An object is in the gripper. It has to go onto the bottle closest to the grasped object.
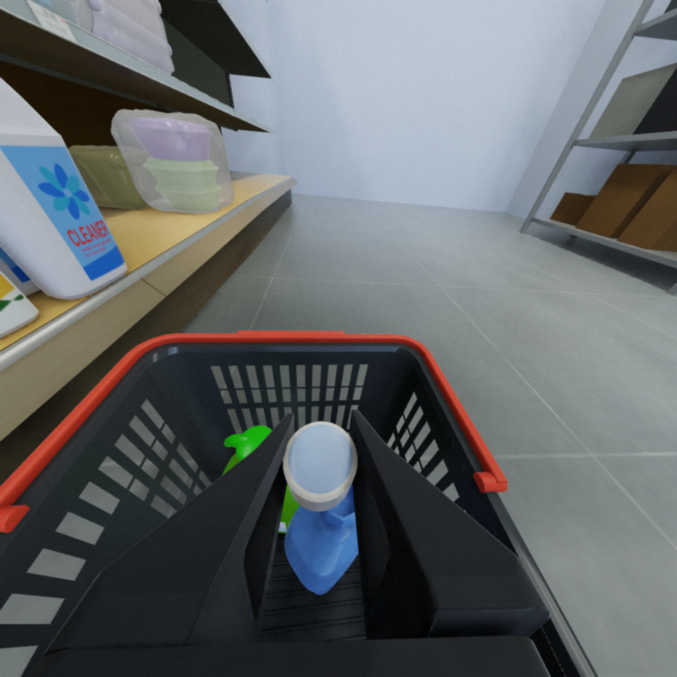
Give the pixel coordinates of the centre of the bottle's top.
[343, 494]

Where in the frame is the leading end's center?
[320, 472]

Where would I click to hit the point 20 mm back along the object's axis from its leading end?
[320, 456]

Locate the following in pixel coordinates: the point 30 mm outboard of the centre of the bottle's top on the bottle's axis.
[348, 472]

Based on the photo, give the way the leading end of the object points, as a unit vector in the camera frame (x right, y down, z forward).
[-0.07, 0.72, 0.69]

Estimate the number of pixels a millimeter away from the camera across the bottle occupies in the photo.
2.0

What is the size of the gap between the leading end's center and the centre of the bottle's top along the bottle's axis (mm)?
35.1 mm

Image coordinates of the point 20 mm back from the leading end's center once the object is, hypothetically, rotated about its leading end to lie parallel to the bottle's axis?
[321, 452]

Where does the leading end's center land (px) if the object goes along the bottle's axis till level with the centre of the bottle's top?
[318, 497]

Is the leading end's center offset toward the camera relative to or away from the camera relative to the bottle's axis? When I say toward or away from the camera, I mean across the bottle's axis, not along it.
Toward

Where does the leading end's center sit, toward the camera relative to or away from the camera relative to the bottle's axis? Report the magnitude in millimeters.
Toward, 4.1 mm

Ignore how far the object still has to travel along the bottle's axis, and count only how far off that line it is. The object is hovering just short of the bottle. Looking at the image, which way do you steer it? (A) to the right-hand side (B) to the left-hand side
A

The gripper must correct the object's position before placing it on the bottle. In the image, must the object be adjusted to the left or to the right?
To the right

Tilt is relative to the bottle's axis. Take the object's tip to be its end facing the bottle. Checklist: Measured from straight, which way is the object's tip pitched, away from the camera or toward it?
The tip is pitched 5° away from the camera.

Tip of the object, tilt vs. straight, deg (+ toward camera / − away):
-5°

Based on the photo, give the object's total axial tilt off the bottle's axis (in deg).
5°
